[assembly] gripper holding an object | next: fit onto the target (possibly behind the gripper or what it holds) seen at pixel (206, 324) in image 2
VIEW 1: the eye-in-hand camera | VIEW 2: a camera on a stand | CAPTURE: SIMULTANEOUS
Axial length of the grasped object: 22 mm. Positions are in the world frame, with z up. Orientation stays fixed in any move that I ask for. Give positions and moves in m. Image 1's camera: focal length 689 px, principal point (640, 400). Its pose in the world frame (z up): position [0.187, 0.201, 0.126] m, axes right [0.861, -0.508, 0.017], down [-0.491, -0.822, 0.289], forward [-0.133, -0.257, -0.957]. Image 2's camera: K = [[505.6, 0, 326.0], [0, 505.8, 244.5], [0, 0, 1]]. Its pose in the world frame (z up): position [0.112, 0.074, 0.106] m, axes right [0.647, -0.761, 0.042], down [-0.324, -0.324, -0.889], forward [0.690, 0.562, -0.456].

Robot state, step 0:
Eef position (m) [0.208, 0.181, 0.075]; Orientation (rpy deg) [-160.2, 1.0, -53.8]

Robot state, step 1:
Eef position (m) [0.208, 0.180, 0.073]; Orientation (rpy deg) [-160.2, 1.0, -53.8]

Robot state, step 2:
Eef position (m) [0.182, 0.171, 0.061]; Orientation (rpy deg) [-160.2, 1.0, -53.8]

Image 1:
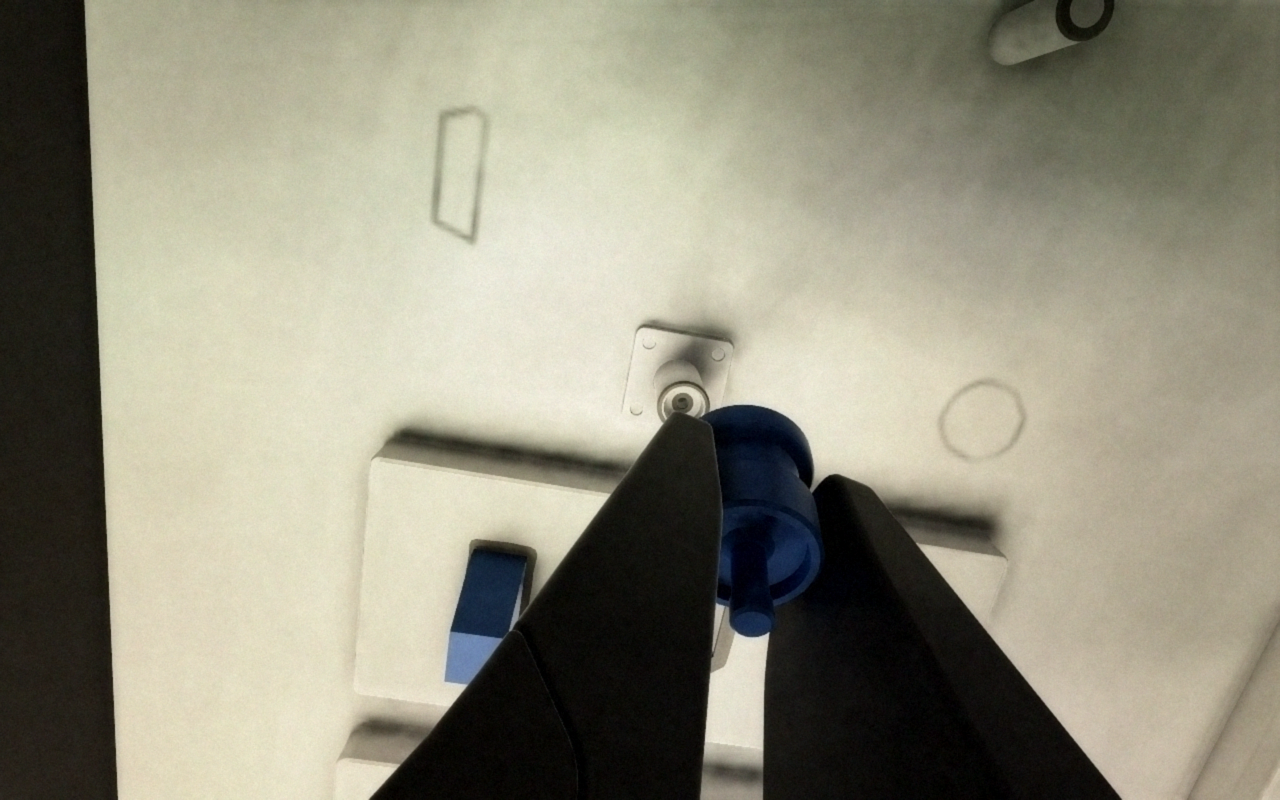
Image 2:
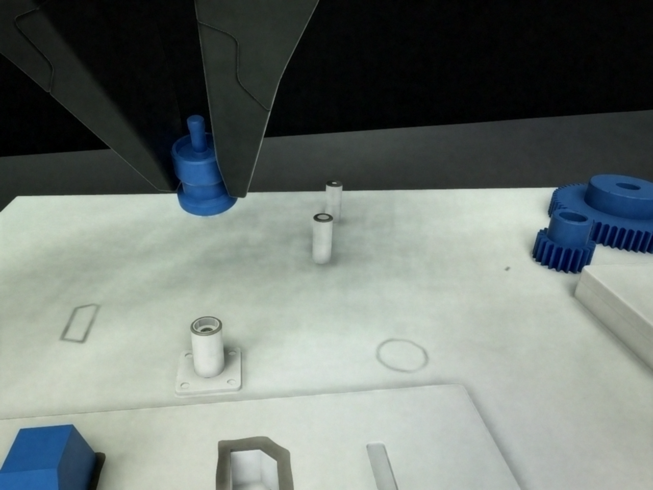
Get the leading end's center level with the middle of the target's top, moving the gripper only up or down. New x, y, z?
[0.182, 0.171, 0.027]
